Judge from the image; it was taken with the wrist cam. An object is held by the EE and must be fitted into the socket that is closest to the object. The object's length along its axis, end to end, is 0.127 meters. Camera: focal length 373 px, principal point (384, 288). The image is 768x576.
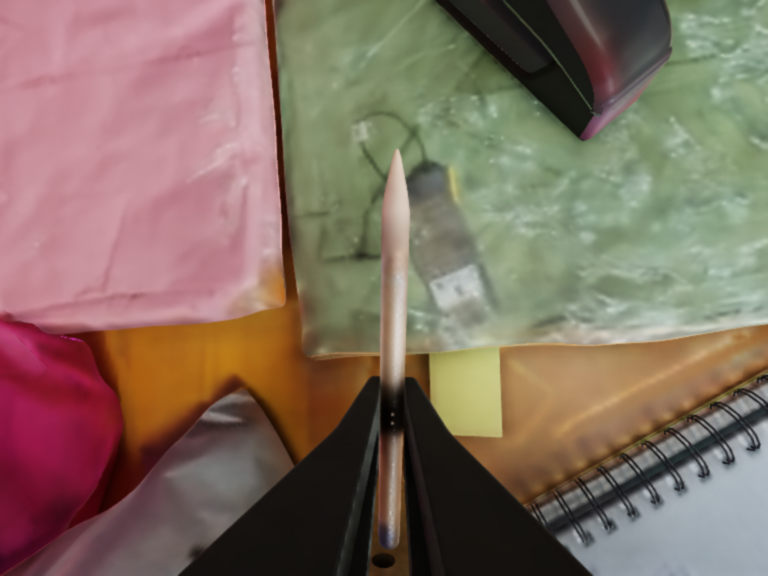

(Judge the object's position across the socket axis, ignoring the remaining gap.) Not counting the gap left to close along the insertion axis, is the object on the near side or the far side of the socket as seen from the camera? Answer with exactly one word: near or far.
far
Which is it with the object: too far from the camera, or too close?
Too far from the camera, 3.5 mm.
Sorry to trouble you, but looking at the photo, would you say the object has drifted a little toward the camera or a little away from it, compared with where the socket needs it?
away
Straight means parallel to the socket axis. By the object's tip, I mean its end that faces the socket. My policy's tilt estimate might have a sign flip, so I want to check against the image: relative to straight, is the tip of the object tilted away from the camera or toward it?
The tip is tilted away from the camera.
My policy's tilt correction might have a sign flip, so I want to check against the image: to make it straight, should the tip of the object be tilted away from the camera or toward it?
The tip should be tilted toward the camera.
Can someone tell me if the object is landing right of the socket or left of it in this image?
It's landing right of it.
